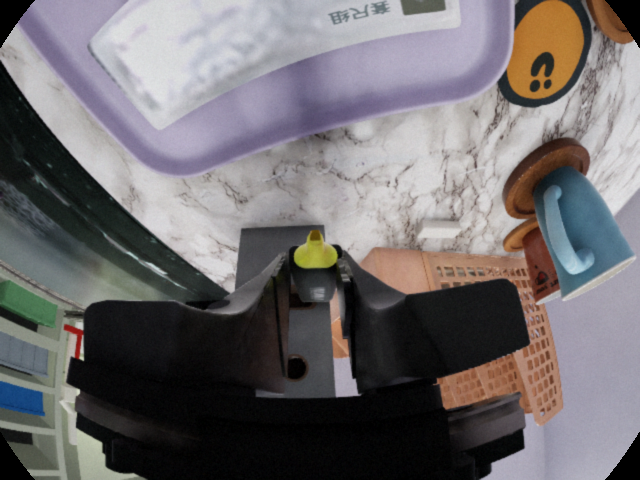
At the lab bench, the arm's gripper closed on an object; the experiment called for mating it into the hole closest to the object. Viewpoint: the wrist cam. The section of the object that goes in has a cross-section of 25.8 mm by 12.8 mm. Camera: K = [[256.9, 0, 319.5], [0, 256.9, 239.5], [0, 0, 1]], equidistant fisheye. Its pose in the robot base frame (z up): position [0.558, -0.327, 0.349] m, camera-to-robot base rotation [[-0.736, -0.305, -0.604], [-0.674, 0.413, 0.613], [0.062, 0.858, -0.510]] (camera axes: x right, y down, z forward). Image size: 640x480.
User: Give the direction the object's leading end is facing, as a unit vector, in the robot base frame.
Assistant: [-0.67, 0.74, -0.06]

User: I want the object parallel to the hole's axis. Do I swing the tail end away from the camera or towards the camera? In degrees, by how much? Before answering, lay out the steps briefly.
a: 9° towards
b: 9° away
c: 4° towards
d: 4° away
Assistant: If it were straight, the object would be seen about 19° from end-on
It's seen about 15° from end-on
Its tail end leans 19 - 15 = 4° towards the camera, so its leading end points away from the camera
=> d

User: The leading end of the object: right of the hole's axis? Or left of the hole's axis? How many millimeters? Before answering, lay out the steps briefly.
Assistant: Leading end at (316, 294), hole at (292, 297)
Gap along the axis ≈ 0.3 mm
Pushed straight in, it lands at (316, 294)
Its miss has a component of 24.0 px right
Scale that way ≈ 1.29 px/mm
Offset = 24.0 / 1.29 = 18.6 mm
=> 18.6 mm right
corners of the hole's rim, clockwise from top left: (273, 287), (311, 286), (312, 307), (273, 308)
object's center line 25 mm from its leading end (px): (316, 285)
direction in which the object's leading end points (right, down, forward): [-0.01, 0.46, 0.89]
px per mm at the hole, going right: 1.3
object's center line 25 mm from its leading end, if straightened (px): (316, 283)
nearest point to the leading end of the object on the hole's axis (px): (292, 297)
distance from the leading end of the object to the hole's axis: 18.6 mm
